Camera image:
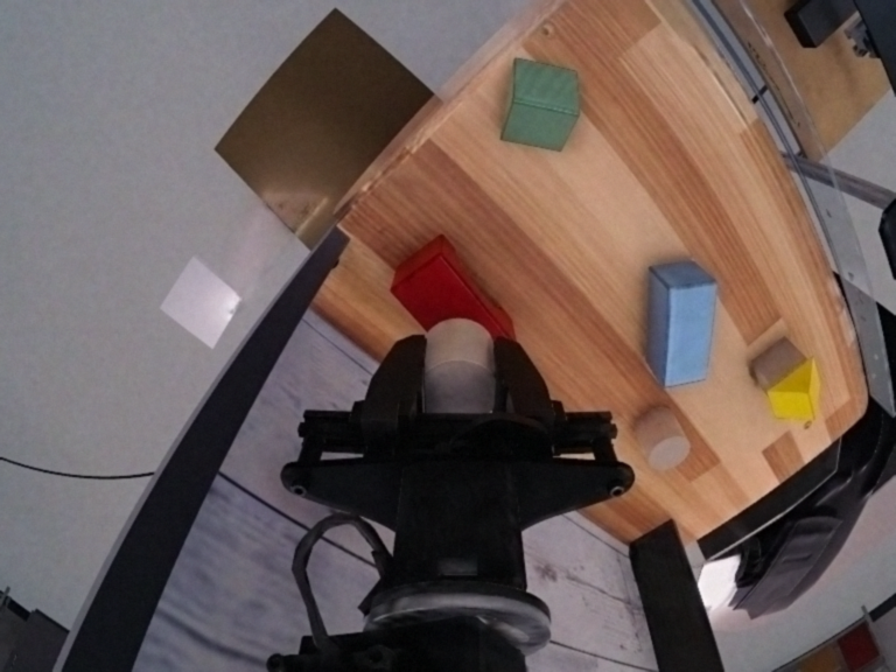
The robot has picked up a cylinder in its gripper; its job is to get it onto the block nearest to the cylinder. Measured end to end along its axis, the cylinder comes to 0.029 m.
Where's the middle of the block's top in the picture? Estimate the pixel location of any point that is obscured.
[456, 321]
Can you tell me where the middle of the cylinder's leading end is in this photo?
[458, 349]
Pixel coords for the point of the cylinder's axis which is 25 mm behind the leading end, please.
[458, 387]
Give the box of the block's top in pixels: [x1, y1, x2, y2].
[388, 252, 519, 380]
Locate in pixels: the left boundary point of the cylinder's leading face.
[422, 349]
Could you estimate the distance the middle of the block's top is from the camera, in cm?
21.0 cm
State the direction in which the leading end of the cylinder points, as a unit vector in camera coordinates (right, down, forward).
[0.02, -0.51, 0.86]
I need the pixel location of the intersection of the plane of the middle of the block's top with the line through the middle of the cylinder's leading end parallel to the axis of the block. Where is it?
[457, 316]
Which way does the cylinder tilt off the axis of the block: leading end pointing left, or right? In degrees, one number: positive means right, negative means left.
0
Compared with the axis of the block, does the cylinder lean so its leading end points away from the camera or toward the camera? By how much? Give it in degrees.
Toward, 1°
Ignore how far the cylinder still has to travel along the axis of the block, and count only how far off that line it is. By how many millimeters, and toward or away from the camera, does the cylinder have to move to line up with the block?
2 mm away from the camera.
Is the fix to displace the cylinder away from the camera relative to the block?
Yes
